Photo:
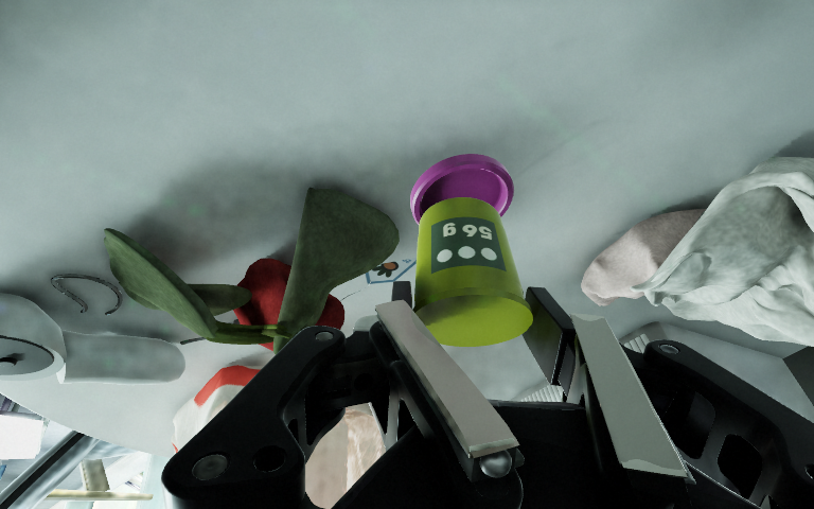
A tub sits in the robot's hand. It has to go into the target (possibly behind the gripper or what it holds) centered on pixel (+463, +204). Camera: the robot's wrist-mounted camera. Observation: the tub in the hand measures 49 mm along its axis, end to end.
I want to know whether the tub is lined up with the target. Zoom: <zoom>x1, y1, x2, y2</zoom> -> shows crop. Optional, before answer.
<zoom>290, 140, 520, 370</zoom>
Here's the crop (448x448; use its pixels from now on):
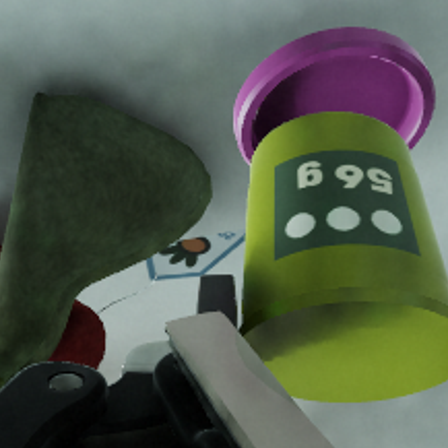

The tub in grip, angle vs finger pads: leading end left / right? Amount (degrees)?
0°

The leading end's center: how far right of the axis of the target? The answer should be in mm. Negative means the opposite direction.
-4.4

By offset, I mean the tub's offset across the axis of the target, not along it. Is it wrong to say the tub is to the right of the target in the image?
Yes

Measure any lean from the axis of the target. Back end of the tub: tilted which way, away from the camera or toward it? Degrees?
Away from the camera, 2°

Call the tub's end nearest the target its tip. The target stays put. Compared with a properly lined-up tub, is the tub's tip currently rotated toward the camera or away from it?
The tip is rotated 2° toward the camera.

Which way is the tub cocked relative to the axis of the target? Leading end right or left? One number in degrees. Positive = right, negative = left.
10

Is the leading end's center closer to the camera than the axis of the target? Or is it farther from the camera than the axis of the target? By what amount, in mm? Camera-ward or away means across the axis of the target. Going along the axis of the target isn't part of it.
3.9 mm closer

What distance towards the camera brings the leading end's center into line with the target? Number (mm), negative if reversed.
-3.9

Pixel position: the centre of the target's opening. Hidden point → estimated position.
(337, 124)

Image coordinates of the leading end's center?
(329, 163)

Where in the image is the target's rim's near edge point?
(319, 62)

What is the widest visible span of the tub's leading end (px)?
160

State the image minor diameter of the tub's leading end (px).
99

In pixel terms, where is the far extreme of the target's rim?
(352, 177)

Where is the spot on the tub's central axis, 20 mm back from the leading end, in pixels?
(334, 234)

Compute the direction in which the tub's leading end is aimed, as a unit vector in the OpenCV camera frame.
[0.02, -0.83, 0.56]

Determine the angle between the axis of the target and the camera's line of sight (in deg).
47

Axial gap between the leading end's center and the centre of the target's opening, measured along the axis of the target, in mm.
14.6 mm

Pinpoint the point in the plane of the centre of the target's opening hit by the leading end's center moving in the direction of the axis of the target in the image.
(316, 119)
